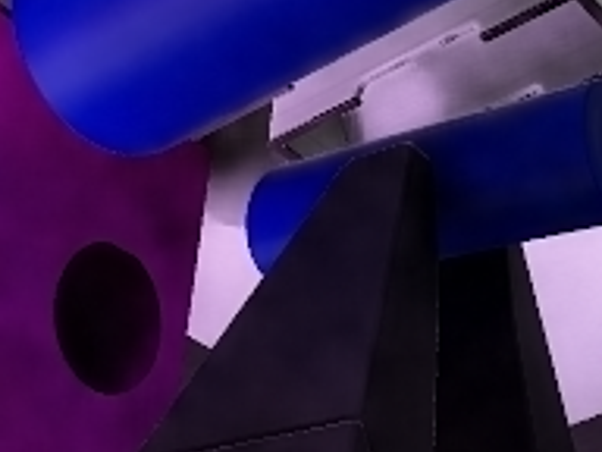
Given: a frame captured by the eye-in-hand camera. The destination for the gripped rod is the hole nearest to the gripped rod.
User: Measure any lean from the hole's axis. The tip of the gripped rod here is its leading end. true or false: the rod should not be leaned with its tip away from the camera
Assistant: true
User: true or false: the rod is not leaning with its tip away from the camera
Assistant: false
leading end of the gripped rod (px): [282, 227]
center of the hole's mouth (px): [110, 315]
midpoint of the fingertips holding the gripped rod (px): [419, 187]
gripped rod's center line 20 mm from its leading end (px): [405, 197]
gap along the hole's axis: 30.3 mm
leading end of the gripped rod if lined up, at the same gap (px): [283, 231]
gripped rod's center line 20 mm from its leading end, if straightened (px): [408, 166]
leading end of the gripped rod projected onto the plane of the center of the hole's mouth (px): [110, 310]
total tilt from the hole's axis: 12°
